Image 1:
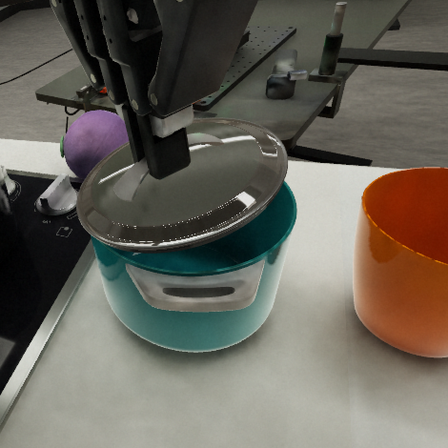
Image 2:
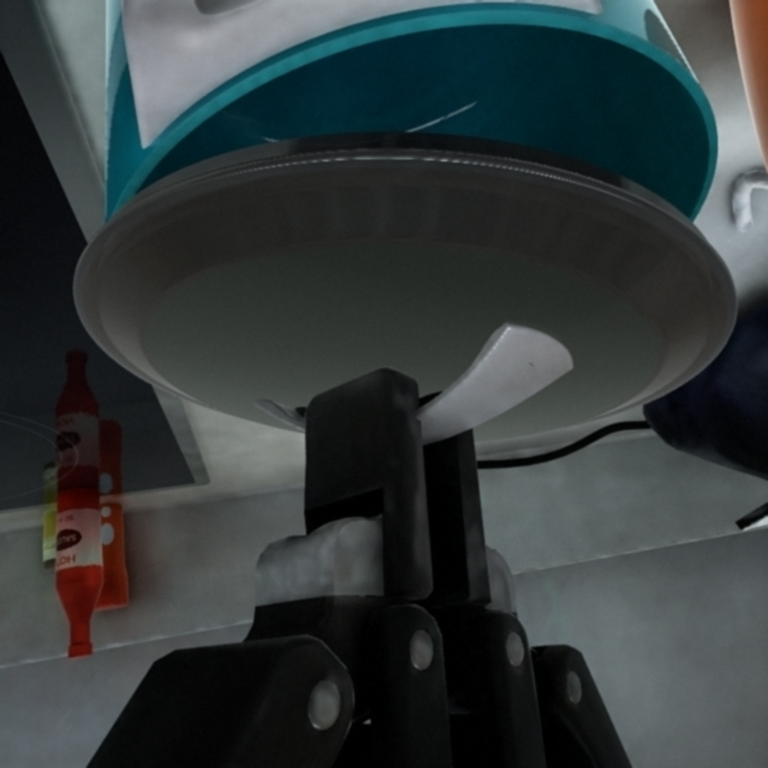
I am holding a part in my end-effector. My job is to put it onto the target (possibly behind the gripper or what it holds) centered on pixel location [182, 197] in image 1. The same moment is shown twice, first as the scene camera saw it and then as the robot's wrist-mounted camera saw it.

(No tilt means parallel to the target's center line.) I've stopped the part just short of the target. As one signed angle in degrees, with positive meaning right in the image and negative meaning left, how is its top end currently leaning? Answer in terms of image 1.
-13°
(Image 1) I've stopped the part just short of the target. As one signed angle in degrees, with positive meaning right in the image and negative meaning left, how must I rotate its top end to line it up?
13°
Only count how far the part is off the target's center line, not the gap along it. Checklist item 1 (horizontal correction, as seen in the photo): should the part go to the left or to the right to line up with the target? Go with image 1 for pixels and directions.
Right
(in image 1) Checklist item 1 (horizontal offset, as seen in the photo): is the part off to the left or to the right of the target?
Left
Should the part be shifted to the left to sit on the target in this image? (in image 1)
No
